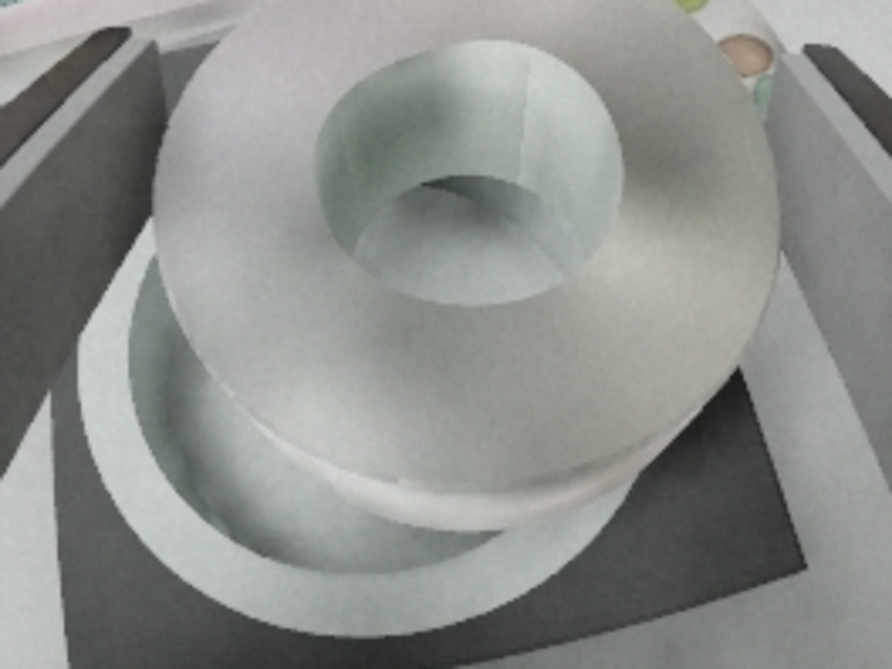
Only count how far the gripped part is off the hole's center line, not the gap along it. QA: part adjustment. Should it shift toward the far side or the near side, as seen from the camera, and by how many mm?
Near side, 1.3 mm
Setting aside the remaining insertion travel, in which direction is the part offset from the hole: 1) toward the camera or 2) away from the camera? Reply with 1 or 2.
2
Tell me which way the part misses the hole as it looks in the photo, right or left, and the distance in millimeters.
Right, 15.6 millimeters
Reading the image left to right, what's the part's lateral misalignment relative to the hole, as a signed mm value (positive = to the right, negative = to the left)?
+15.6 mm
